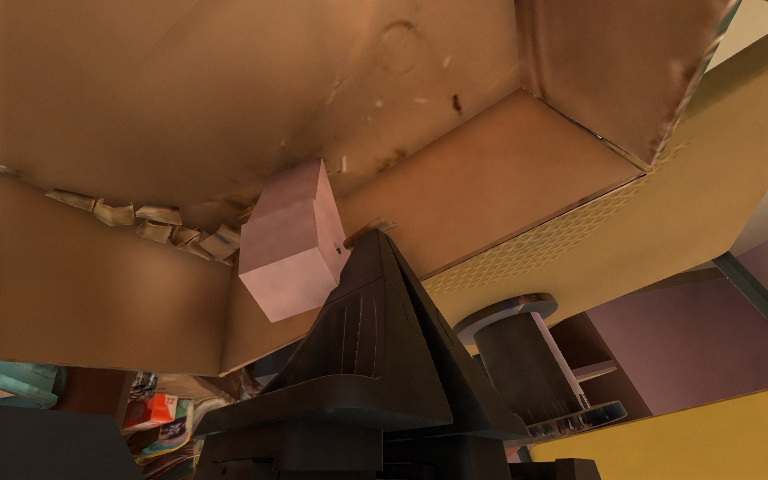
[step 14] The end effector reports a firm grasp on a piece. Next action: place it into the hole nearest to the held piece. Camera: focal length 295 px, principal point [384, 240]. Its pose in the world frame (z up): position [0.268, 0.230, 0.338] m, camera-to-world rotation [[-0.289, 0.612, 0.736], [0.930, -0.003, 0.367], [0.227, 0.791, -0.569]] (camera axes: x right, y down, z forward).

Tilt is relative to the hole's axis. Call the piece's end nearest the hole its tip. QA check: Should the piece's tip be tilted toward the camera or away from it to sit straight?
The tip should be tilted 7.8° toward the camera.
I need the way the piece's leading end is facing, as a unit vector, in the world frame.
[0.68, -0.73, 0.01]
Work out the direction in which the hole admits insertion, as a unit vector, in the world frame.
[0.55, -0.84, 0.00]
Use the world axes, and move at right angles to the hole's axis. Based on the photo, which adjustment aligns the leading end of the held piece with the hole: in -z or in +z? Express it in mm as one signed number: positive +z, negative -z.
3.9
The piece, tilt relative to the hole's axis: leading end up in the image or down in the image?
down
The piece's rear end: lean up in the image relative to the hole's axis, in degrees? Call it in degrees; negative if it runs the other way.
6.4
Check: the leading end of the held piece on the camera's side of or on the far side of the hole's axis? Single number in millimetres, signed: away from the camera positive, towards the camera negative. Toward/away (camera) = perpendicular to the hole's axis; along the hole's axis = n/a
7.1
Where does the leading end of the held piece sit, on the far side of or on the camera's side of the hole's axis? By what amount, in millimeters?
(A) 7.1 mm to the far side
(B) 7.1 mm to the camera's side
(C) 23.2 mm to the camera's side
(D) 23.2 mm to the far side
A
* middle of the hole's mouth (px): [337, 247]
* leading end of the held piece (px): [344, 245]
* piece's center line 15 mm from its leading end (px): [375, 230]
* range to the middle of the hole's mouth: 11.9 cm
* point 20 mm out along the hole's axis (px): [384, 230]
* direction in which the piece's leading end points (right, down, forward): [-0.87, 0.43, 0.23]
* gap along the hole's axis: 1.5 mm
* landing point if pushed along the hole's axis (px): [341, 247]
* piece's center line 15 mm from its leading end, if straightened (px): [377, 233]
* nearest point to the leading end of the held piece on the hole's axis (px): [340, 246]
